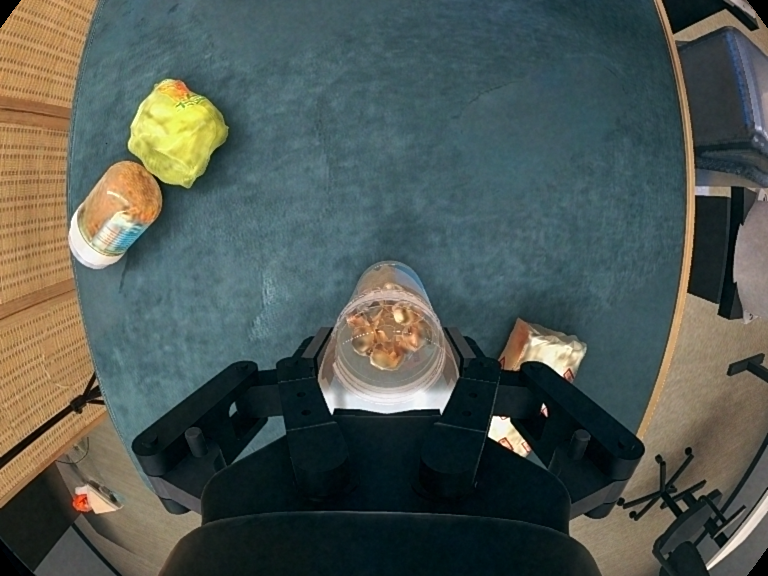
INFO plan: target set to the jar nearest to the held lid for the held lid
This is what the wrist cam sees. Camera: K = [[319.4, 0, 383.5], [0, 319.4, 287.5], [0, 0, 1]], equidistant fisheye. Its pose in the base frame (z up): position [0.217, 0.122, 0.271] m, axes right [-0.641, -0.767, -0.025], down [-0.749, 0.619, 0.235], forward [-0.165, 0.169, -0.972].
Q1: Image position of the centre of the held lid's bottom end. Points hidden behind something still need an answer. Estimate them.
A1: (388, 370)

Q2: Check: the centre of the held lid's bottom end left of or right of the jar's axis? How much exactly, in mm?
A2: 1 mm right

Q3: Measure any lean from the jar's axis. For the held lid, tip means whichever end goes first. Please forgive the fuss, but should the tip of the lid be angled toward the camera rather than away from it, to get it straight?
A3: No

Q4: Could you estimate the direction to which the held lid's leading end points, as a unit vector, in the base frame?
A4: [0.09, -0.06, -0.99]

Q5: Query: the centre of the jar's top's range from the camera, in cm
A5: 14.6 cm

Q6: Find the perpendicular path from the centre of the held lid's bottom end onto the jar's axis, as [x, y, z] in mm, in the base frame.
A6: [0.7, 0.3, 0.0]

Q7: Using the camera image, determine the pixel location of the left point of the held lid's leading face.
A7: (323, 367)

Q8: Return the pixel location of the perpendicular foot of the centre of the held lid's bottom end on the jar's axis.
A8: (387, 369)

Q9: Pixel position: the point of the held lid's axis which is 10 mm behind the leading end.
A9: (388, 384)

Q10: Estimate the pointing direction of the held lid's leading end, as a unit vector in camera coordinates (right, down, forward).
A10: [0.01, -0.34, 0.94]

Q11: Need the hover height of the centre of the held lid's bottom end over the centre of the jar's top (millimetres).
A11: 13

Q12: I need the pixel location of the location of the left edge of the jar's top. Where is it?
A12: (327, 353)

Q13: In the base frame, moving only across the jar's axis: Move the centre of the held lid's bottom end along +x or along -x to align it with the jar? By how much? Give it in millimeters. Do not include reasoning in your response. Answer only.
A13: 1 mm +x

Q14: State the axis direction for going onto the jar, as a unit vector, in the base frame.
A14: [0.00, 0.00, -1.00]

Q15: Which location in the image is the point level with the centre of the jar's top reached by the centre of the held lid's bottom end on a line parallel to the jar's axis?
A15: (389, 356)

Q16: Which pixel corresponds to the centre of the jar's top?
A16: (387, 355)

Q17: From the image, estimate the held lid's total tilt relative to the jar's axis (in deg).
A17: 6
